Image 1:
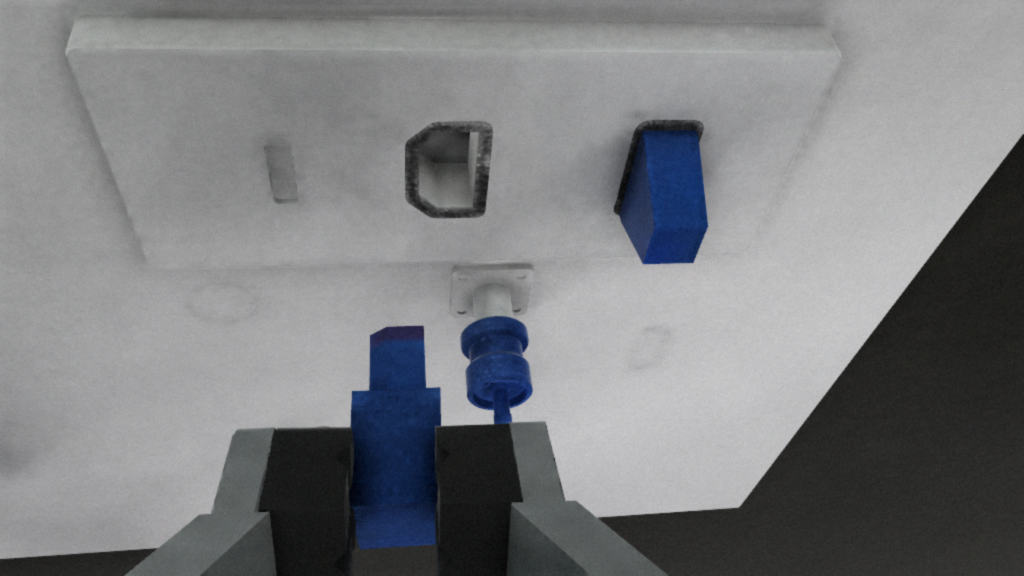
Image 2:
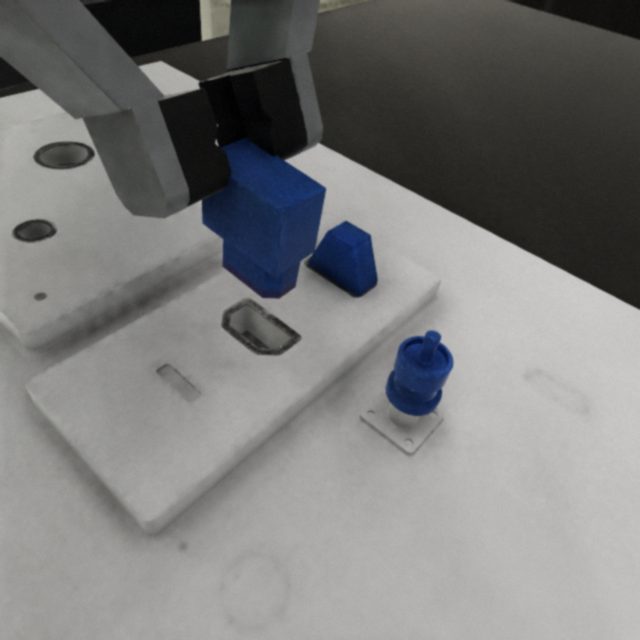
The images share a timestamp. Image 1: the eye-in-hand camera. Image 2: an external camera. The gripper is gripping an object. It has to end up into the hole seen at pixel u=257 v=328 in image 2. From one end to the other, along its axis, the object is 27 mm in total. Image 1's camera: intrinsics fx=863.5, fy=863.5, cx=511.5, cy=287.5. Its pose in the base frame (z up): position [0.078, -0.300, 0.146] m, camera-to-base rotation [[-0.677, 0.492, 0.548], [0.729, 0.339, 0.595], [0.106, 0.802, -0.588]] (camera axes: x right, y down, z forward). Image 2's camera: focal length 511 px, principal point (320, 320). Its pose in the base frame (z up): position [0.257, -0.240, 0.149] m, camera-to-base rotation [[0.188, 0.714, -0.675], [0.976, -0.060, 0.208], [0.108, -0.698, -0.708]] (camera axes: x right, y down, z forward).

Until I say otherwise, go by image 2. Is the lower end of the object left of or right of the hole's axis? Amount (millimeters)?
1 mm left
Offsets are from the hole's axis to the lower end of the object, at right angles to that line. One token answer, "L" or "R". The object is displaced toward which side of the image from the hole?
L
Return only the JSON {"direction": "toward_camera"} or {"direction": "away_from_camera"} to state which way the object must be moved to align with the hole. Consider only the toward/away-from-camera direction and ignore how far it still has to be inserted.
{"direction": "away_from_camera"}
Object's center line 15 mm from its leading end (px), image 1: (400, 443)
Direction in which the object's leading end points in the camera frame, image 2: [-0.17, 0.64, 0.75]
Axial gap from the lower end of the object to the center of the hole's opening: 31 mm
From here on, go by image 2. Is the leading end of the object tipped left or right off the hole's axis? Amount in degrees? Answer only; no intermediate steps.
3 degrees left
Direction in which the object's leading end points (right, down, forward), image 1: [-0.09, -0.85, 0.52]
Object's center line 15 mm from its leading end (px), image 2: (260, 222)
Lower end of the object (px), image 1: (398, 352)
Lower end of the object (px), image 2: (254, 274)
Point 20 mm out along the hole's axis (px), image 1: (455, 264)
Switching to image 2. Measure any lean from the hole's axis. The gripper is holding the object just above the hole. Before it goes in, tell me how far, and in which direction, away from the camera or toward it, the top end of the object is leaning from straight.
4 degrees, toward the camera
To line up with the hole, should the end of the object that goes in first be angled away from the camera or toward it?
toward
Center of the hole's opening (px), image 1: (447, 172)
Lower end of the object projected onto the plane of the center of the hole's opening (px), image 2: (252, 361)
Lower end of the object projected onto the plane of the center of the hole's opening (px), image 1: (393, 205)
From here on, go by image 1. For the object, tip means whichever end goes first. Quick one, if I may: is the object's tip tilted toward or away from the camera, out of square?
Toward
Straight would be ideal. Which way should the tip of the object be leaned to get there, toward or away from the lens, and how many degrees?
Away from the lens, 5°
